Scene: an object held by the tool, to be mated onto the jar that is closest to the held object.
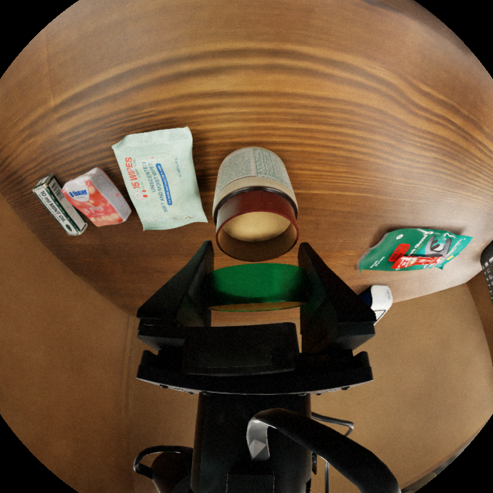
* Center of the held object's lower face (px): (256, 277)
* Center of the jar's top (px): (257, 240)
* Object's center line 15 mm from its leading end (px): (257, 299)
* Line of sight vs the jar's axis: 53°
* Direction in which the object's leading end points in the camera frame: [-0.03, -0.93, 0.38]
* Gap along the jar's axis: 25.3 mm
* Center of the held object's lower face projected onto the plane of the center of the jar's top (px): (254, 247)
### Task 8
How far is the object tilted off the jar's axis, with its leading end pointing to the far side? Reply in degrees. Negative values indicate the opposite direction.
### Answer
-14
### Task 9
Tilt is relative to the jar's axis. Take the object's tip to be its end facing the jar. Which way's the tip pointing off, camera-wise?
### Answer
Toward the camera.
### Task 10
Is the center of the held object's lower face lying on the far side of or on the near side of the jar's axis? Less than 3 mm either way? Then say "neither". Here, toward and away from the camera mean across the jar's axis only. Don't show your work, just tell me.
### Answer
Far side
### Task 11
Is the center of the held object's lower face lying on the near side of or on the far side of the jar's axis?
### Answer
Far side
